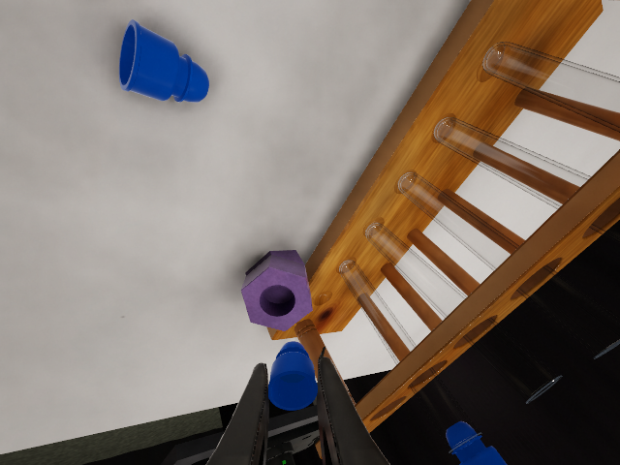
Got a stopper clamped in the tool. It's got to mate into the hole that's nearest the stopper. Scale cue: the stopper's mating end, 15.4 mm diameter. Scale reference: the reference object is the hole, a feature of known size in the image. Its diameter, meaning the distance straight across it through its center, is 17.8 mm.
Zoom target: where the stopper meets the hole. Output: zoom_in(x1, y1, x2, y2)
zoom_in(210, 260, 360, 410)
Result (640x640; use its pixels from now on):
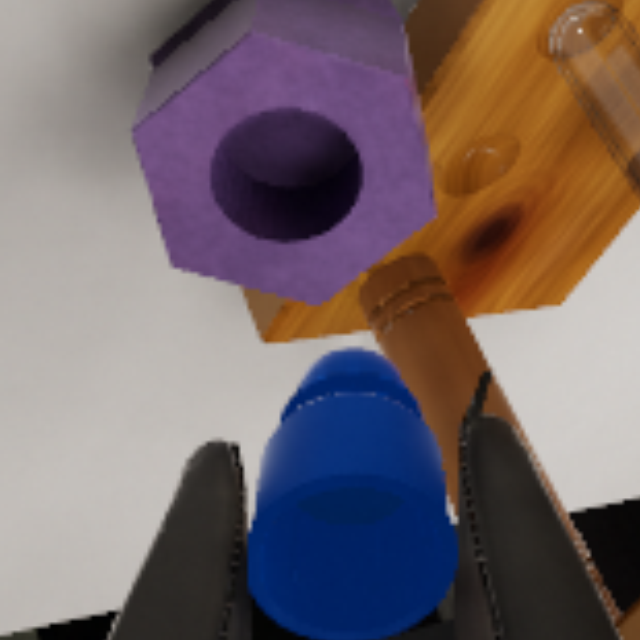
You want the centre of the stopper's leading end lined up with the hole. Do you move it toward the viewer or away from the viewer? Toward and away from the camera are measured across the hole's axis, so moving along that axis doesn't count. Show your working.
Leading end at (351, 380), hole at (286, 176)
Gap along the axis ≈ 31.5 mm
Pushed straight in, it lands at (353, 194)
Its miss has a component of 16.0 px away from the viewer
Scale that way ≈ 7.48 px/mm
Offset = 16.0 / 7.48 = 2.1 mm
=> Toward
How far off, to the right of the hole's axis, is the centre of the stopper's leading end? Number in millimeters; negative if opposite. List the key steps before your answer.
Leading end at (351, 380), hole at (286, 176)
Gap along the axis ≈ 31.5 mm
Pushed straight in, it lands at (353, 194)
Its miss has a component of 67.6 px to the right
Scale that way ≈ 8.53 px/mm
Offset = 67.6 / 8.53 = 7.9 mm
=> 7.9
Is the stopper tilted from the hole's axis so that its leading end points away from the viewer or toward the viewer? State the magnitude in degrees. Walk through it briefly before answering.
If it were straight, the stopper would be seen about 40° from end-on
It's seen about 40° from end-on
Its back end leans 40 - 40 = 0°
=> 0 degrees
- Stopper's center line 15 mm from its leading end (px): (351, 509)
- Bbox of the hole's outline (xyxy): [209, 108, 362, 242]
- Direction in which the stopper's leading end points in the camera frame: [-0.06, -0.29, 0.96]
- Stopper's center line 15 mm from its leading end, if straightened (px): (350, 510)
